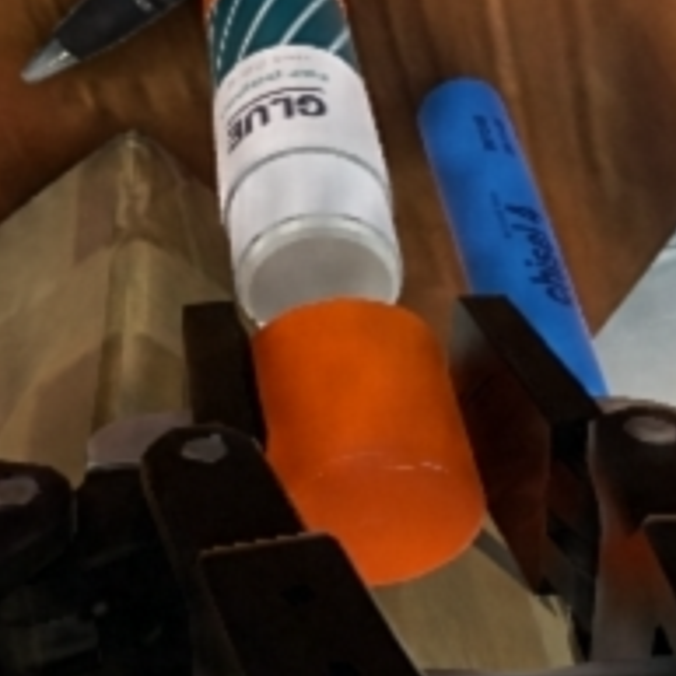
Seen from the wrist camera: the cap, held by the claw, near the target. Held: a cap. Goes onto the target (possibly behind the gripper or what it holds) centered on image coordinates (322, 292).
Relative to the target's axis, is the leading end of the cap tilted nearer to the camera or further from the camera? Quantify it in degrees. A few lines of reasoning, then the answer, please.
If it were straight, the cap would be seen about 44° from end-on
It's seen about 50° from end-on
Its tail end leans 50 - 44 = 6° further from the camera, so its leading end points nearer to the camera
Answer: Nearer, 6°

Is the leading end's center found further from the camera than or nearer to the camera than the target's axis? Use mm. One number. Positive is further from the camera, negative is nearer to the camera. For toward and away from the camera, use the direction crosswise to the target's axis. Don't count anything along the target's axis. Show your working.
Leading end at (337, 367), target at (322, 292)
Gap along the axis ≈ 17.4 mm
Pushed straight on, it lands at (324, 283)
Its miss has a component of 8.0 px nearer to the camera
Scale that way ≈ 5.27 px/mm
Offset = 8.0 / 5.27 = 1.5 mm
Answer: -1.5

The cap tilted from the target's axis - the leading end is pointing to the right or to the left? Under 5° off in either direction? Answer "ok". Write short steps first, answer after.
Leading end at (337, 367)
20 mm back along its center line: (361, 493)
If it were straight, that would be at (355, 482)
The difference has a component of 4.2 px to the right
At about 8.29 px/mm, that's 4.2 / 8.29 = 0.5 mm
Its tail end leans asin(0.5 / 20) = 1° that way, so its leading end points to the left
Answer: ok
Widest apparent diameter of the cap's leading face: 208 px
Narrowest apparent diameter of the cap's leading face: 132 px
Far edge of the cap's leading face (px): (347, 430)
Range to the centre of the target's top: 18.7 cm
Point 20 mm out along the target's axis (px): (337, 389)
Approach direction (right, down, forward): [-0.02, -0.59, 0.81]
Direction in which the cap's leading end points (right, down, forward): [-0.06, -0.67, 0.74]
